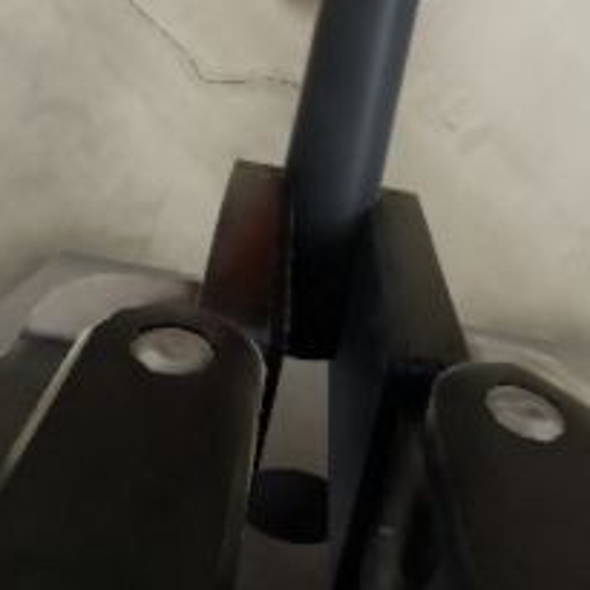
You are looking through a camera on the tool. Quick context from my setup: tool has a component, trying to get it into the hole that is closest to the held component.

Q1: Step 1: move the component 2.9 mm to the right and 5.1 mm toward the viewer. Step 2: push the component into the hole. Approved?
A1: Yes. It's already straight, so go ahead.
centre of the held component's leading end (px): (297, 339)
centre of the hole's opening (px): (293, 503)
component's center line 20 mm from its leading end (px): (334, 167)
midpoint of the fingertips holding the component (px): (311, 253)
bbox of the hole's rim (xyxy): [235, 467, 351, 544]
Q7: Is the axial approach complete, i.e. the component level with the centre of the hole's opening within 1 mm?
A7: no
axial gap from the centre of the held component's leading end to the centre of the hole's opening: 15.3 mm
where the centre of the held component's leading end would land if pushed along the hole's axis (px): (272, 470)
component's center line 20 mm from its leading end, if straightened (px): (330, 167)
